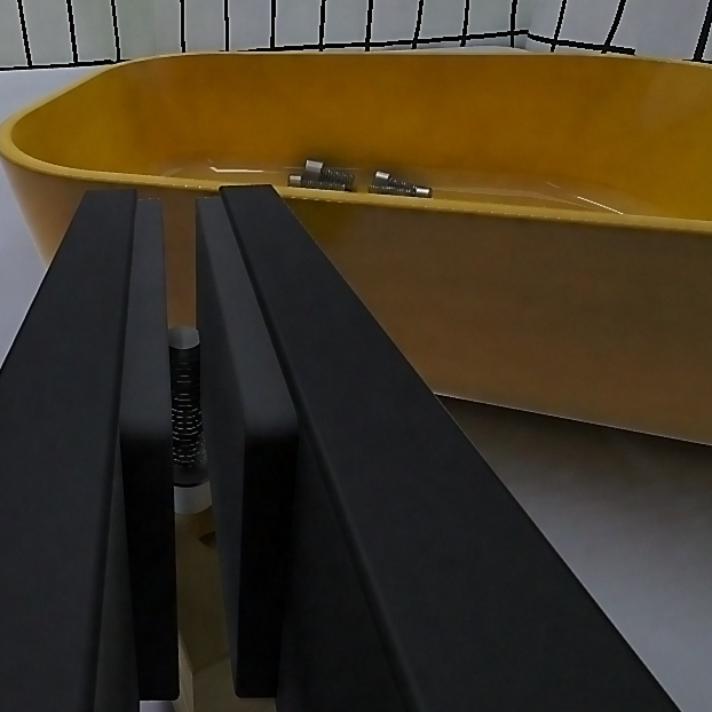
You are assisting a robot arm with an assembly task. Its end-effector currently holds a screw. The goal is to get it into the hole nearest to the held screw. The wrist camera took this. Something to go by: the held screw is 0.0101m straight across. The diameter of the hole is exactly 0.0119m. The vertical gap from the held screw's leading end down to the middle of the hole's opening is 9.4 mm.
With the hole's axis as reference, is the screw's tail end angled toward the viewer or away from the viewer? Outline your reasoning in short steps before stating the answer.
If it were straight, the screw would be seen about 34° from end-on
It's seen about 38° from end-on
Its tail end leans 38 - 34 = 4° away from the viewer, so its leading end points toward the viewer
=> away
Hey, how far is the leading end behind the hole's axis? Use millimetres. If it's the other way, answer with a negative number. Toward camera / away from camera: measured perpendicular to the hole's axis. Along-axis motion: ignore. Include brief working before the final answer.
Leading end at (185, 483), hole at (222, 510)
Gap along the axis ≈ 9.4 mm
Pushed straight in, it lands at (186, 523)
Its miss has a component of 15.6 px toward the viewer
Scale that way ≈ 6.56 px/mm
Offset = 15.6 / 6.56 = 2.4 mm
=> -2.4
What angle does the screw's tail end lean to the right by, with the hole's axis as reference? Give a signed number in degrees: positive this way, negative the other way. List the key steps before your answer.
Leading end at (185, 483)
20 mm back along its center line: (183, 374)
If it were straight, that would be at (181, 382)
The difference has a component of 1.8 px to the right
At about 7.73 px/mm, that's 1.8 / 7.73 = 0.2 mm
Its tail end leans asin(0.2 / 20) = 1° that way, so its leading end points to the left
=> 1
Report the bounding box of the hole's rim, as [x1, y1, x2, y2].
[184, 474, 261, 551]
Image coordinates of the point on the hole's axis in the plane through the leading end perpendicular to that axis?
(223, 470)
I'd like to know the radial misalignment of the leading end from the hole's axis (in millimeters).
6.1 mm
